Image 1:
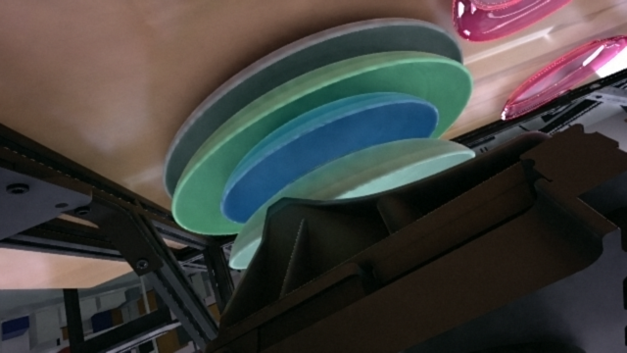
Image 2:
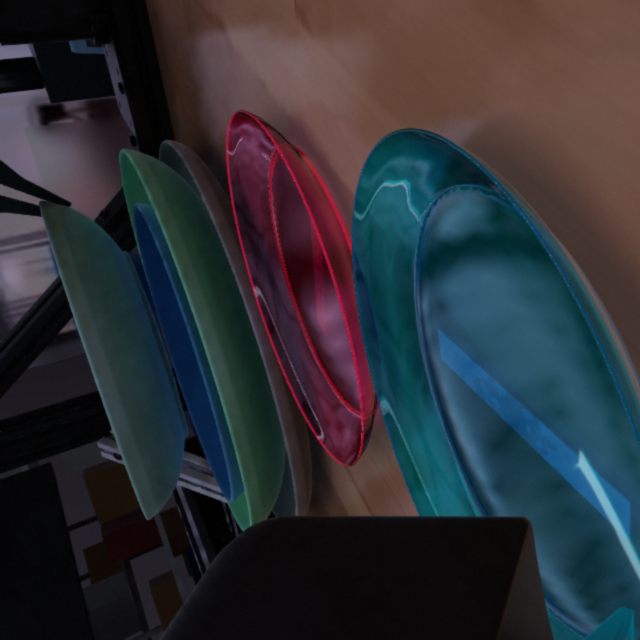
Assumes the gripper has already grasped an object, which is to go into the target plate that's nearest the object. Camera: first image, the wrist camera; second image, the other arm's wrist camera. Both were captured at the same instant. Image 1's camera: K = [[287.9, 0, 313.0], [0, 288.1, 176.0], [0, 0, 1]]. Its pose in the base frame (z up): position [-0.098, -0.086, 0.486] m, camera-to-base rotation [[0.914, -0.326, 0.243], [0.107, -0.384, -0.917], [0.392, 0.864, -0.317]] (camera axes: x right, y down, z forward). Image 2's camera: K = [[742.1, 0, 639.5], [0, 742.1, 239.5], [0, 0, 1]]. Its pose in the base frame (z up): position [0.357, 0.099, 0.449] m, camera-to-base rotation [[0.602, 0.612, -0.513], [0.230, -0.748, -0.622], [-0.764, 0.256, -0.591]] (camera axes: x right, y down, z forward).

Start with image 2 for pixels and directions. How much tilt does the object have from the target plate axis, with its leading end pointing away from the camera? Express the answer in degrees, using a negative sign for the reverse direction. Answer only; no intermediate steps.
-1
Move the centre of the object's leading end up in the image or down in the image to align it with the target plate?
down
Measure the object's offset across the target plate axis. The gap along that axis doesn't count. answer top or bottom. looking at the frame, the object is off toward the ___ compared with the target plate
top
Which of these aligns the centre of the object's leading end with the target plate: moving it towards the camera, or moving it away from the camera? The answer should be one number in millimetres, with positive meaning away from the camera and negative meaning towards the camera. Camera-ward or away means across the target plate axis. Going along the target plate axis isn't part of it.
+5
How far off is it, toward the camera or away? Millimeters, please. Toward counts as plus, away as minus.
+5 mm
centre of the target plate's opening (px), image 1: (332, 175)
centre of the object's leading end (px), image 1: (335, 182)
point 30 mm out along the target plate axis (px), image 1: (347, 205)
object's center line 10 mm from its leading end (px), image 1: (340, 192)
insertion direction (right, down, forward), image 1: [-0.39, -0.86, 0.32]
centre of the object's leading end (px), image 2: (159, 343)
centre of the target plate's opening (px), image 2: (181, 354)
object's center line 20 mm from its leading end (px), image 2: (122, 354)
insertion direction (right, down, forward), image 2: [0.76, -0.26, 0.59]
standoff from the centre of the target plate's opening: 10 mm
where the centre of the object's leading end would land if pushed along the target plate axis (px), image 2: (177, 338)
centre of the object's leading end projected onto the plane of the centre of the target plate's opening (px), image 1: (330, 172)
